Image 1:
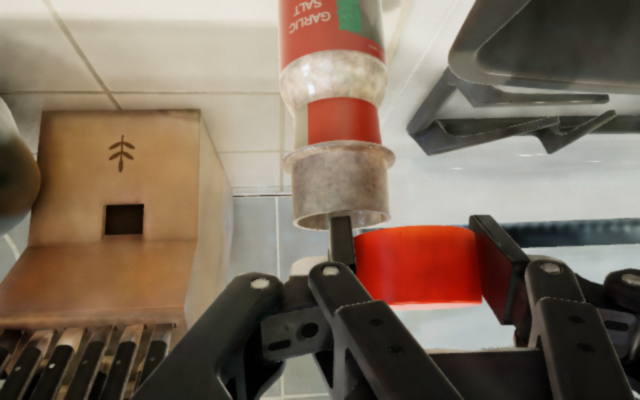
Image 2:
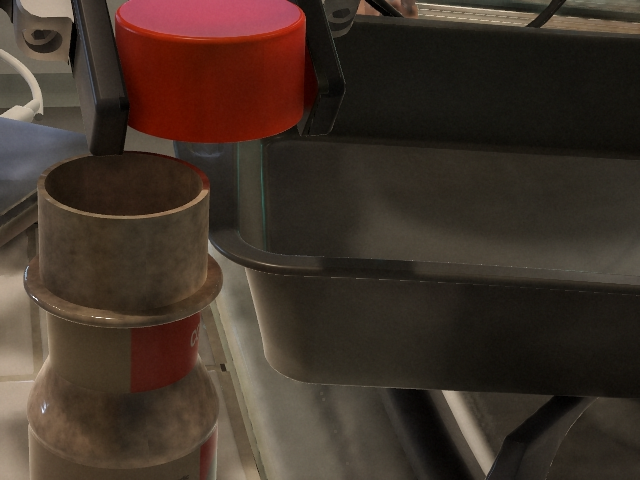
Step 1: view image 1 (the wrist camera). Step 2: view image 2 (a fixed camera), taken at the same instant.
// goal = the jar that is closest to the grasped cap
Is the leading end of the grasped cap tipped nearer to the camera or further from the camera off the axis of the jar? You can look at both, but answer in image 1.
further
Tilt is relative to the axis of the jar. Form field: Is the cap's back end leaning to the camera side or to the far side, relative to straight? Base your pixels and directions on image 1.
The back end leans 2° to the camera side.
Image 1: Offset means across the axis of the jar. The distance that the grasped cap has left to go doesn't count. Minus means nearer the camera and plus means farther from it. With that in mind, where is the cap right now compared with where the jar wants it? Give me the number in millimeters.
-11.3 mm
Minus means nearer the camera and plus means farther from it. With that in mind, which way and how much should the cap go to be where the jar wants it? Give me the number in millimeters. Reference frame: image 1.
+11.3 mm
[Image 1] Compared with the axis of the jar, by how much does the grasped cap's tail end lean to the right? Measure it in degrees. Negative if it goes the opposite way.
-1
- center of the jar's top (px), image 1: [342, 221]
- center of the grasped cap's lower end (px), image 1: [410, 238]
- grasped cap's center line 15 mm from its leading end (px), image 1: [414, 281]
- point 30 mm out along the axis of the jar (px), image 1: [346, 301]
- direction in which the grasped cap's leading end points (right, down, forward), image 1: [-0.03, -0.96, 0.27]
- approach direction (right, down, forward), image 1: [-0.05, -0.97, 0.25]
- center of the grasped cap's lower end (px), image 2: [210, 111]
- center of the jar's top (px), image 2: [124, 182]
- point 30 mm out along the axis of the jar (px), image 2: [124, 52]
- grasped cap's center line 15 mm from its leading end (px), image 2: [210, 48]
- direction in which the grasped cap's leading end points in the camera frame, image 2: [-0.03, 0.91, 0.41]
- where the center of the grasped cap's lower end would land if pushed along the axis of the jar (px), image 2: [209, 152]
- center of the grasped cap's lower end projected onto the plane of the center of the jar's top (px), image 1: [408, 210]
